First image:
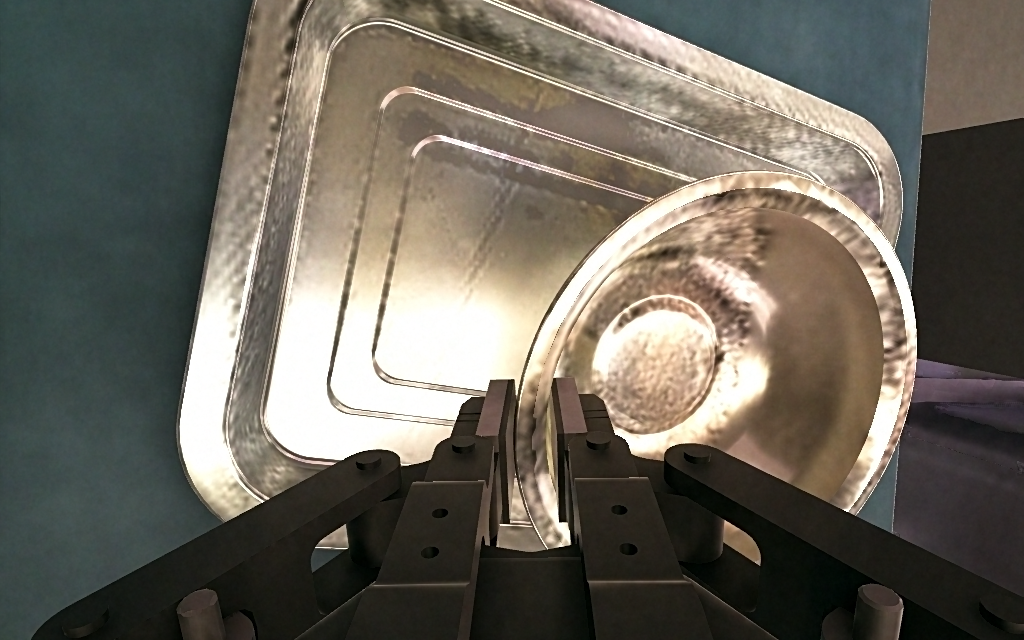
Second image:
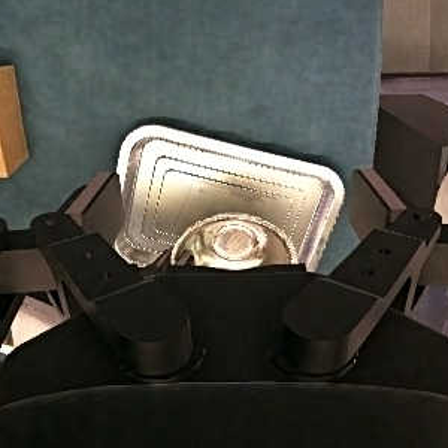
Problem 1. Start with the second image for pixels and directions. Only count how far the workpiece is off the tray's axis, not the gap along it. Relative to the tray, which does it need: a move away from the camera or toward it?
toward

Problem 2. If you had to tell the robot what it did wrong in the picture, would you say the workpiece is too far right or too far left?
I'd say it's too far right.

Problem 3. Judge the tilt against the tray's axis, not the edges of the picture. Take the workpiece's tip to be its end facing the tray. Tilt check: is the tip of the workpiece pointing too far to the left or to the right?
right

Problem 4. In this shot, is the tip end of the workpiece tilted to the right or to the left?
It's tilted to the right.

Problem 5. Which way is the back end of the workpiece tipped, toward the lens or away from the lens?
Away from the lens

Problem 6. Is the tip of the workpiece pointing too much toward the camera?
Yes

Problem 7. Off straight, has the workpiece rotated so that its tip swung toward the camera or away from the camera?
Toward the camera
